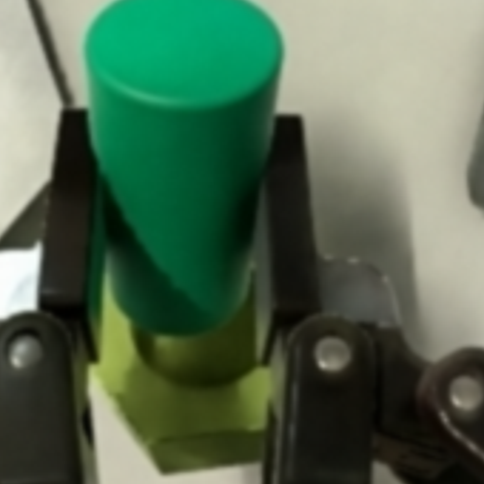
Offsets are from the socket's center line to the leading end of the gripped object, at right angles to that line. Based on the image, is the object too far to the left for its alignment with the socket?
Yes

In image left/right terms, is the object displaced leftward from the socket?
Yes

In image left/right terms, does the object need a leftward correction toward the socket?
No

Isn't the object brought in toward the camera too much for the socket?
No

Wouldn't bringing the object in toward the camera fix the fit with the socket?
Yes

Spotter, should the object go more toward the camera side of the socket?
Yes

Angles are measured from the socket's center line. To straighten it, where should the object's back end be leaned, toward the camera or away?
It should be leaned toward the camera.

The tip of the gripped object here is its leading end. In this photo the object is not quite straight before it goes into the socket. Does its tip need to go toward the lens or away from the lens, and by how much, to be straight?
Away from the lens, 4°

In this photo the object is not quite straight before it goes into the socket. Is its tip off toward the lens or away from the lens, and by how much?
Toward the lens, 4°

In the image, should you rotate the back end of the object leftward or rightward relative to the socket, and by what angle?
Leftward, 6°

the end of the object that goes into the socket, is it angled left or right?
left

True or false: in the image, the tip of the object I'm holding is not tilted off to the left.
False
